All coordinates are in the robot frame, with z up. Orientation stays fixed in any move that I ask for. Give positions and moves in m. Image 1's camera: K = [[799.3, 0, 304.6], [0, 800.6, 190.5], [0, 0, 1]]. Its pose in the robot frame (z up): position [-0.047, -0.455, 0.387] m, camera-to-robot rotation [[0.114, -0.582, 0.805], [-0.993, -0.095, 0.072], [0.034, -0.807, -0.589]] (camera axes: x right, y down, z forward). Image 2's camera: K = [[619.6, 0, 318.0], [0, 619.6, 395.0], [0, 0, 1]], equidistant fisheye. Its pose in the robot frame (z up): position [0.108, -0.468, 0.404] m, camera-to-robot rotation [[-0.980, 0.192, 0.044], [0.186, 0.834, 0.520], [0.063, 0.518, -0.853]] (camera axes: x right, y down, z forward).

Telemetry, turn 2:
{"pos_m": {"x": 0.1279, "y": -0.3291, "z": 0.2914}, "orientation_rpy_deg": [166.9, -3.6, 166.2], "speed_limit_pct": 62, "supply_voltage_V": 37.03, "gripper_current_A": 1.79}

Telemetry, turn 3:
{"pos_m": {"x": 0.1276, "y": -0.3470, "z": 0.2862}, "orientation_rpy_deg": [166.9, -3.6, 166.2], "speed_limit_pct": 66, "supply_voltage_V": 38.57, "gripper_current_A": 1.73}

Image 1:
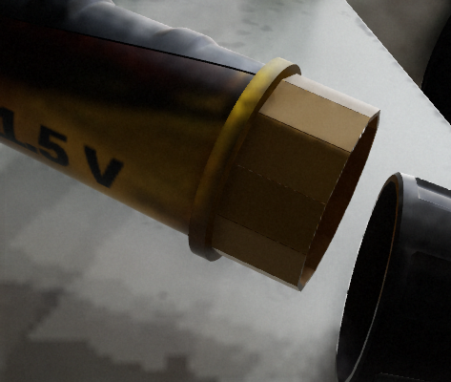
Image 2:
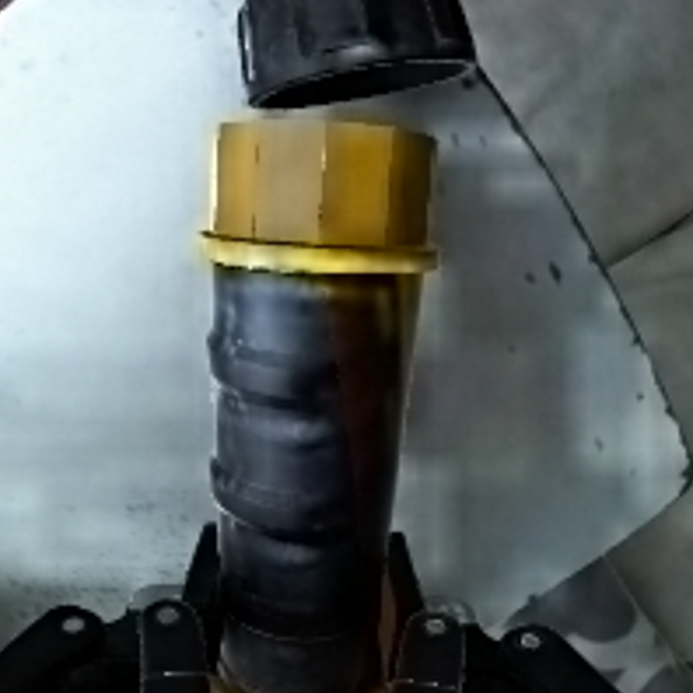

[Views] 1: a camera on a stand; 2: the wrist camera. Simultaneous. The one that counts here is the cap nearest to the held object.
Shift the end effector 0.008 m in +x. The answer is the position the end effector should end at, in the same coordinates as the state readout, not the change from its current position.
{"x": 0.1356, "y": -0.3470, "z": 0.2862}
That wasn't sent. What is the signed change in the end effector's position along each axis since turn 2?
{"x": -0.0003, "y": -0.0179, "z": -0.0052}
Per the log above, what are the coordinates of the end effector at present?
{"x": 0.1276, "y": -0.3470, "z": 0.2862}
